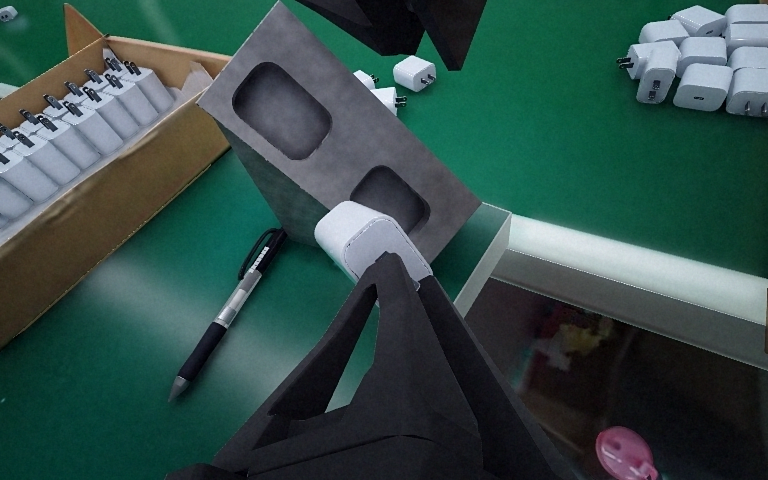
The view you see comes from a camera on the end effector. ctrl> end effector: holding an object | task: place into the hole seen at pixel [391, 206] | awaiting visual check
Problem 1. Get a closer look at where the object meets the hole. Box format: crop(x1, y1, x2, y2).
crop(190, 40, 480, 330)
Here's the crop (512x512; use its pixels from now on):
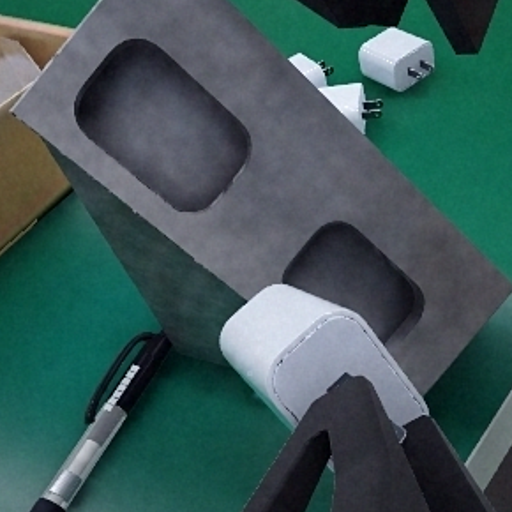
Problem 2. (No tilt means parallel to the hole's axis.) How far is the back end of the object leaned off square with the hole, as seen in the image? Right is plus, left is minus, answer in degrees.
9°
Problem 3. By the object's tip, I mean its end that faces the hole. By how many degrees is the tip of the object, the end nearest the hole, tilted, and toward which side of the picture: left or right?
9° to the left
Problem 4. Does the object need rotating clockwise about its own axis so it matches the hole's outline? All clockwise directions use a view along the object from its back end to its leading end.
no
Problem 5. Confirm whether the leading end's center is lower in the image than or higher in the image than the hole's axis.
lower
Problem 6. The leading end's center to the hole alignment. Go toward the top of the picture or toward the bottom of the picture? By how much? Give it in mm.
11.7 mm up
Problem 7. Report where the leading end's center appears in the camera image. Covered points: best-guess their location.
[290, 359]
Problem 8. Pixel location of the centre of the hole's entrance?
[355, 294]
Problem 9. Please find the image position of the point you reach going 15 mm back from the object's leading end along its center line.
[309, 372]
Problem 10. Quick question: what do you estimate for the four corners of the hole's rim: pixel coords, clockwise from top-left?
[334, 208], [435, 301], [374, 374], [268, 287]
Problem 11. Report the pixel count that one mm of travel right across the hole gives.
2.9
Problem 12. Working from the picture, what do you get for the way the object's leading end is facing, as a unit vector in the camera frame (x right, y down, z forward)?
[-0.40, -0.22, 0.89]
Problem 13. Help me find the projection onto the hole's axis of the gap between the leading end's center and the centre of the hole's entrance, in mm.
31.1
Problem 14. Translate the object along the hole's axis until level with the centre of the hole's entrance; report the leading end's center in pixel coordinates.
[273, 334]
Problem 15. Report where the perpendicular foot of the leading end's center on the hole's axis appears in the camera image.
[384, 313]
